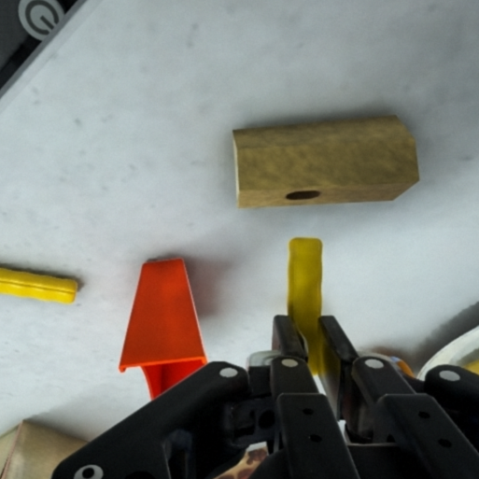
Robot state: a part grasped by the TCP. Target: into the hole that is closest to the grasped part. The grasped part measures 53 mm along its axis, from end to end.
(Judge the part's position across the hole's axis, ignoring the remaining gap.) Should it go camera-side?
No.
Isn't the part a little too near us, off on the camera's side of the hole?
Yes
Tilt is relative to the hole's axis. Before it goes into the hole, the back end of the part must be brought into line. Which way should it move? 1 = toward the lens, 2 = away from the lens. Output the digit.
1
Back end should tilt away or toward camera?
toward
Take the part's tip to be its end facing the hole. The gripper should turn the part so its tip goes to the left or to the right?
So the tip goes to the left.
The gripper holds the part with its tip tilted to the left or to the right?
The tip is tilted to the right.
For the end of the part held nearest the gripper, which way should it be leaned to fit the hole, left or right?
right
